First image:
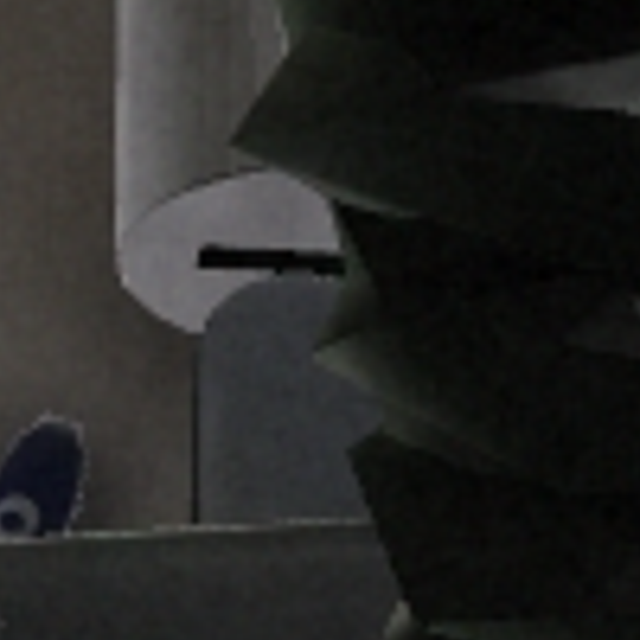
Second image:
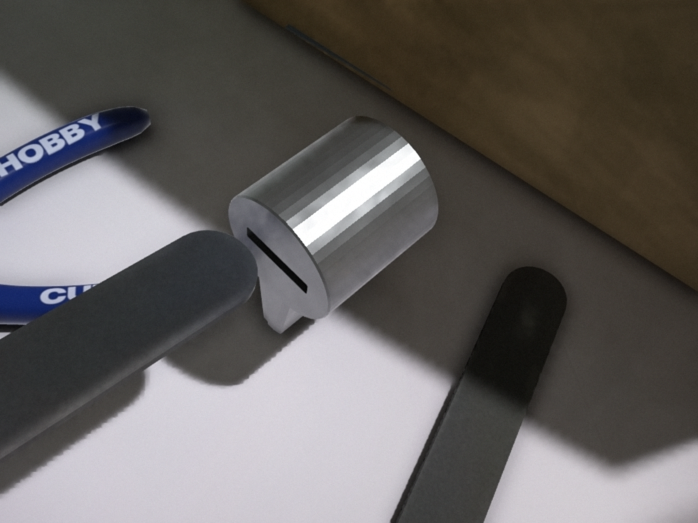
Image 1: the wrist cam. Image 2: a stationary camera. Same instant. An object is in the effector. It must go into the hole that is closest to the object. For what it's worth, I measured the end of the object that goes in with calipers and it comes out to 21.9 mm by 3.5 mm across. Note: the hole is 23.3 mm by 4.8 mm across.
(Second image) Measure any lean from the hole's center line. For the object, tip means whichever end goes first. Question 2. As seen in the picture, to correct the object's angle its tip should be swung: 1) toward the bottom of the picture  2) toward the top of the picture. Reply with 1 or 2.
2

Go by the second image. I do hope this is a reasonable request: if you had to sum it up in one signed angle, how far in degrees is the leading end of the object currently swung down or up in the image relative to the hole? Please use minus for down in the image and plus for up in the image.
-4°

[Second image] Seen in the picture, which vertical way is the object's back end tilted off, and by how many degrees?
Up, 4°

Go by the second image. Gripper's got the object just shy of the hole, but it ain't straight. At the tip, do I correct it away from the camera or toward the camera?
Toward

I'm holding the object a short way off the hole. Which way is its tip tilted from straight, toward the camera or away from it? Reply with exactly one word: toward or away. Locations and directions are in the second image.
away

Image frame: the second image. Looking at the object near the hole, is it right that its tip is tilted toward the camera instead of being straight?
No

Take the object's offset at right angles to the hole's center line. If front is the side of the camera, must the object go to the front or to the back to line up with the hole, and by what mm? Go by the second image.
To the back, 9.0 mm.

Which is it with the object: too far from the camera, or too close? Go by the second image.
Too close to the camera, 9.0 mm.

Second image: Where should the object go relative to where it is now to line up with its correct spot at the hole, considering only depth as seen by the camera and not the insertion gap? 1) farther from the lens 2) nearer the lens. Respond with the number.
1

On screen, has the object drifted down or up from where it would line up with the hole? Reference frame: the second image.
Up

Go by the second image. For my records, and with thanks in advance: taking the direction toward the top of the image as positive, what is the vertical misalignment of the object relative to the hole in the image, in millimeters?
+6.6 mm

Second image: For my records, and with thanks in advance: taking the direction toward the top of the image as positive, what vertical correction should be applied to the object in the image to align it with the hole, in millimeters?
-6.6 mm

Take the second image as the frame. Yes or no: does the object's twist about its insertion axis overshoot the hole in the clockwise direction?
Yes
